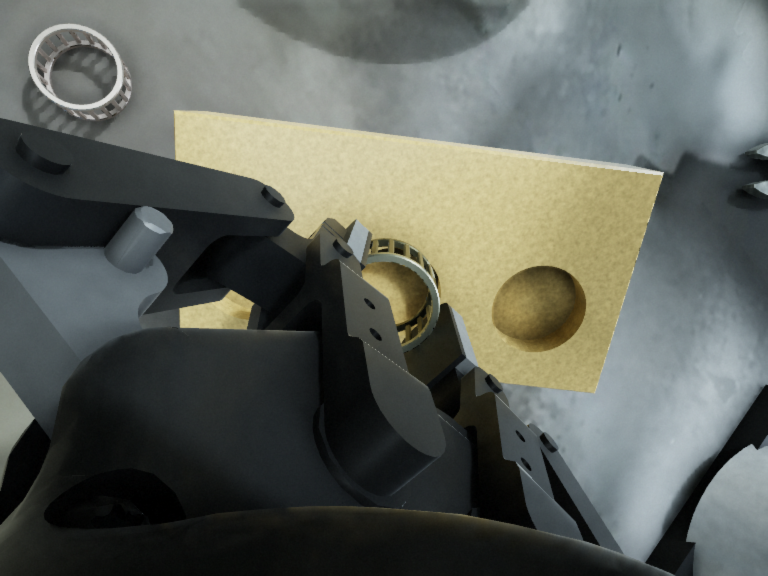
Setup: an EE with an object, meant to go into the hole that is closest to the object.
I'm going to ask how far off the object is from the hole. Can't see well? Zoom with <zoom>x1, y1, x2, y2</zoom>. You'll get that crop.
<zoom>230, 90, 490, 350</zoom>
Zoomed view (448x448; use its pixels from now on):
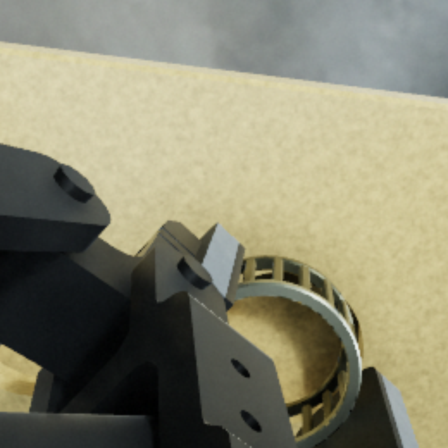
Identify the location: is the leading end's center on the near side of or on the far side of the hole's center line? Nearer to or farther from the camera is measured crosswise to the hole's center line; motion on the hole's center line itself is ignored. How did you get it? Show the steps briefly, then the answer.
Leading end at (267, 338), hole at (282, 350)
Gap along the axis ≈ 16.4 mm
Pushed straight in, it lands at (268, 312)
Its miss has a component of 38.3 px to the near side
Scale that way ≈ 4.4 px/mm
Offset = 38.3 / 4.4 = 8.7 mm
Answer: Near side
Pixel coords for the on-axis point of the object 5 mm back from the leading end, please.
(267, 347)
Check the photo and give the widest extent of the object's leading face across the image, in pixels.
172 px
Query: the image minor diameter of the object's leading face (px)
160 px
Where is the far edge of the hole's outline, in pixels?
(281, 424)
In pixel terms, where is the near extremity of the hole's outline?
(282, 271)
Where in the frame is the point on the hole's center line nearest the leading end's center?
(282, 379)
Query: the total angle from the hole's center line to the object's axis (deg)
1 degree
